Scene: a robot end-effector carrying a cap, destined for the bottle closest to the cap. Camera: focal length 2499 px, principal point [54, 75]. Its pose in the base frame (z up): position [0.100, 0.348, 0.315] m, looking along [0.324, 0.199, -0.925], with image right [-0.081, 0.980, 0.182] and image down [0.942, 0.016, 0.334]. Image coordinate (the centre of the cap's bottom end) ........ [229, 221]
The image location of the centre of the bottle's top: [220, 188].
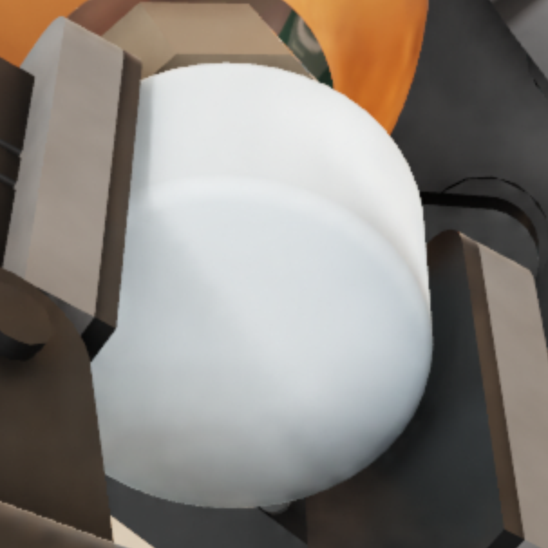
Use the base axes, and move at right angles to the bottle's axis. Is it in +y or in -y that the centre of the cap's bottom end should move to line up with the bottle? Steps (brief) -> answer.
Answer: Move right ≈ 1.0 mm, along [-0.08, 1.00, 0.00]
Move down in the image ≈ 0.1 mm, along [1.00, 0.08, 0.00]
y: 1.0 × 1.0 + 0.1 × 0.08 = 1.0 mm
=> +y
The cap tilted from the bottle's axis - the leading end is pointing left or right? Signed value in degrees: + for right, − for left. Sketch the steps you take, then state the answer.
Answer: Leading end at [229, 221]
10 mm back along its center line: [226, 298]
If it were straight, that would be at [263, 273]
The difference has a component of 34.0 px left
At about 13.2 px/mm, that's 34.0 / 13.2 = 2.6 mm
Its tail end leans asin(2.6 / 10) = 15° that way, so its leading end points right
=> +15
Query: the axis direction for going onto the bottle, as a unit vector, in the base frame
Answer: [0.00, 0.00, -1.00]
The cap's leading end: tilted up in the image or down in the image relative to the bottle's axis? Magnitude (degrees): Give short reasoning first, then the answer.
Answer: Leading end at [229, 221]
10 mm back along its center line: [226, 298]
If it were straight, that would be at [263, 273]
The difference has a component of 24.6 px down in the image
At about 12.38 px/mm, that's 24.6 / 12.38 = 2.0 mm
Its tail end leans asin(2.0 / 10) = 12° that way, so its leading end points up in the image
=> 12° up
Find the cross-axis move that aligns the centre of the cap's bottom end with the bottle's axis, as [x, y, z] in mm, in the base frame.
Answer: [0.0, 1.0, 0.0]
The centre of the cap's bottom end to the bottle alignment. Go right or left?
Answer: right
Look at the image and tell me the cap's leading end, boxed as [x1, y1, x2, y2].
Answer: [39, 56, 423, 373]
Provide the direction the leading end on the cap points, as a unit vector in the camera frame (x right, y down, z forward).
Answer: [0.08, -0.52, 0.85]
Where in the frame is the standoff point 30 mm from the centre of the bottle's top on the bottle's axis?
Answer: [327, 352]
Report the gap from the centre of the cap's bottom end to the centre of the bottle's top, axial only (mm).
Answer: 6.7
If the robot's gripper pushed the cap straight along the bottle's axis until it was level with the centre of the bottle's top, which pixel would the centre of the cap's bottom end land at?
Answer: [209, 188]
